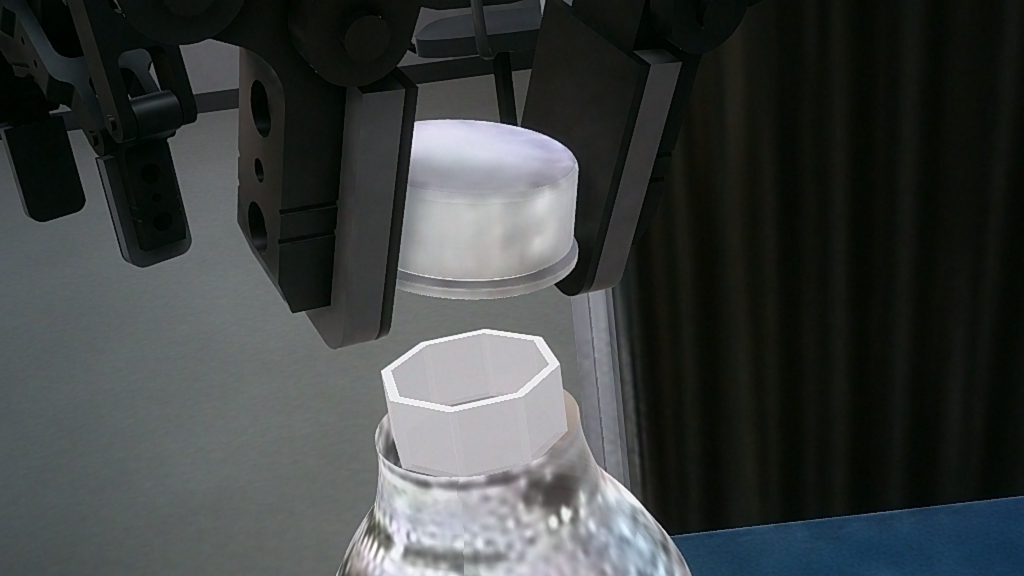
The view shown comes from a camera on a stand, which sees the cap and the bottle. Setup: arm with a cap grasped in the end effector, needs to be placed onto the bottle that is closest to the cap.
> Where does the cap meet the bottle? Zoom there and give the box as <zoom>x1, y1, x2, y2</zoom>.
<zoom>270, 140, 640, 510</zoom>
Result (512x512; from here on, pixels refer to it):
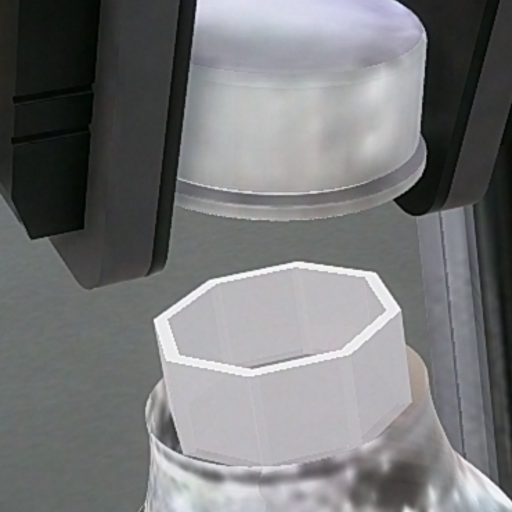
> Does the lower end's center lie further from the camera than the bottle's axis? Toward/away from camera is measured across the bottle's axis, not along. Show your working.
Lower end at (266, 150), bottle at (275, 314)
Gap along the axis ≈ 17.4 mm
Pushed straight on, it lands at (290, 308)
Its miss has a component of 3.3 px further from the camera
Scale that way ≈ 4.23 px/mm
Offset = 3.3 / 4.23 = 0.8 mm
So: yes
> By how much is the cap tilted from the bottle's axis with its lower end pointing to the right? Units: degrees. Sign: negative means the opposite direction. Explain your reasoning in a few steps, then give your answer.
Lower end at (266, 150)
10 mm back along its center line: (270, 55)
If it were straight, that would be at (251, 53)
The difference has a component of 18.6 px to the right
At about 10.44 px/mm, that's 18.6 / 10.44 = 1.8 mm
Its top leans asin(1.8 / 10) = 10° that way, so its lower end points to the left
So: -10
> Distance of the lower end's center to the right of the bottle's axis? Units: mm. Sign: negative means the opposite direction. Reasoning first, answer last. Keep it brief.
Lower end at (266, 150), bottle at (275, 314)
Gap along the axis ≈ 17.4 mm
Pushed straight on, it lands at (290, 308)
Its miss has a component of 15.8 px to the right
Scale that way ≈ 9.77 px/mm
Offset = 15.8 / 9.77 = 1.6 mm
So: 1.6
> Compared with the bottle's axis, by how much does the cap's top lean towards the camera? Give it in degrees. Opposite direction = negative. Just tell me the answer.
5
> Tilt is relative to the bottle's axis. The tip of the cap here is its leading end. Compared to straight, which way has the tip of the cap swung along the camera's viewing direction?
Away from the camera
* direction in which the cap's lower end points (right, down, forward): [-0.06, 0.90, 0.43]
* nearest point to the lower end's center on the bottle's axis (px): (250, 155)
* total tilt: 11°
